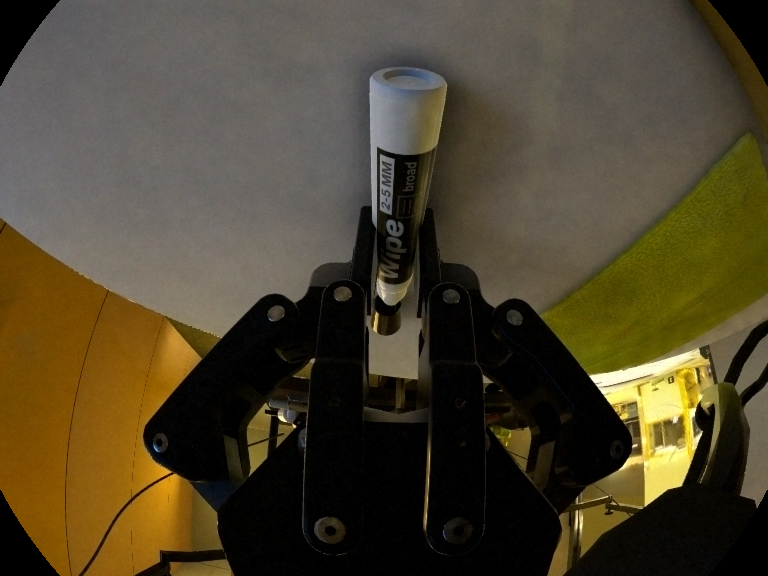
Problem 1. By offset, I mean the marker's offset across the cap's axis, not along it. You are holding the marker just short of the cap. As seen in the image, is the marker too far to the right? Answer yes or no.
Yes
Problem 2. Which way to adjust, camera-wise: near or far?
Far.
